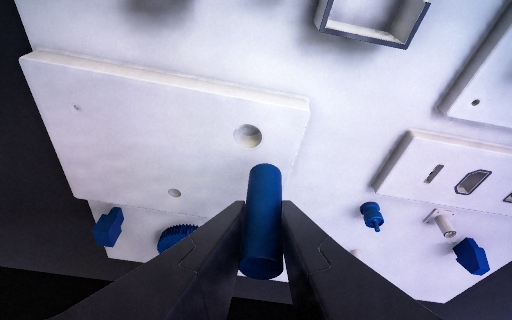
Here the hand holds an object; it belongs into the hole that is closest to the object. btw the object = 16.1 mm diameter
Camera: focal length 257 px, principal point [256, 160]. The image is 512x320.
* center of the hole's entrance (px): [247, 137]
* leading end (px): [265, 174]
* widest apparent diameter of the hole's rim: 29 px
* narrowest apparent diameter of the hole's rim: 24 px
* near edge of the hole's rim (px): [248, 124]
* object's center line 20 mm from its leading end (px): [263, 205]
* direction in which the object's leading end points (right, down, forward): [0.06, -0.63, 0.77]
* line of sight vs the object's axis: 42.4°
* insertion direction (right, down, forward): [0.05, -0.63, 0.77]
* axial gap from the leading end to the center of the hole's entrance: 28.9 mm
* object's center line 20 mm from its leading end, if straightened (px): [264, 205]
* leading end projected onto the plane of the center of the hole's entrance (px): [266, 141]
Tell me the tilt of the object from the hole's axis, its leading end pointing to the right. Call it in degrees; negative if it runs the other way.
0.7
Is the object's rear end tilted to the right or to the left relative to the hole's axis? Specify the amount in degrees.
left, 0.7°
